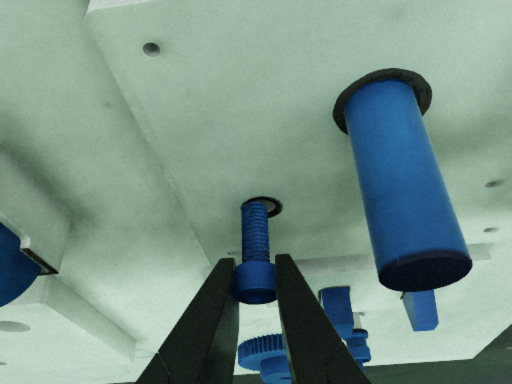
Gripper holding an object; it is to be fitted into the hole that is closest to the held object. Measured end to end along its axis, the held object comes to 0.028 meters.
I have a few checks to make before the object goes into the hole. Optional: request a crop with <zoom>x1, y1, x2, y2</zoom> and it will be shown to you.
<zoom>200, 180, 330, 310</zoom>
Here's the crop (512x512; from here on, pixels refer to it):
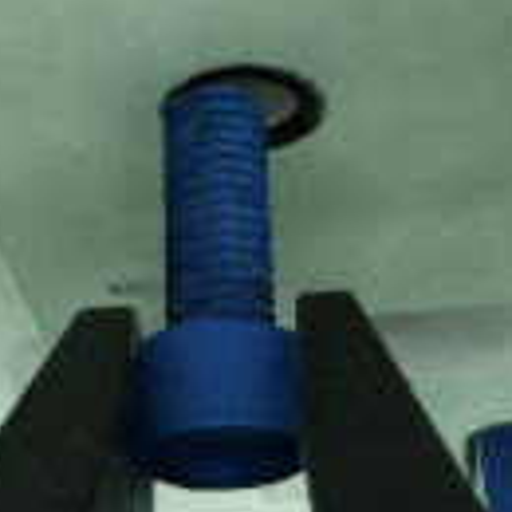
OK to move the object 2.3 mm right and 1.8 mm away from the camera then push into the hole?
Yes. It's already straight, so go ahead.
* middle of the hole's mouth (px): (243, 110)
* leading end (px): (214, 113)
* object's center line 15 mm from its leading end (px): (219, 290)
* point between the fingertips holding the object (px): (239, 322)
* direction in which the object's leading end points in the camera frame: [-0.03, -0.82, 0.57]
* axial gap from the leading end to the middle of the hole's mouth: 1.2 mm
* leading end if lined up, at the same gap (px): (243, 124)
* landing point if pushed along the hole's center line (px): (213, 100)
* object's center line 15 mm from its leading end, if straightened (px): (220, 289)
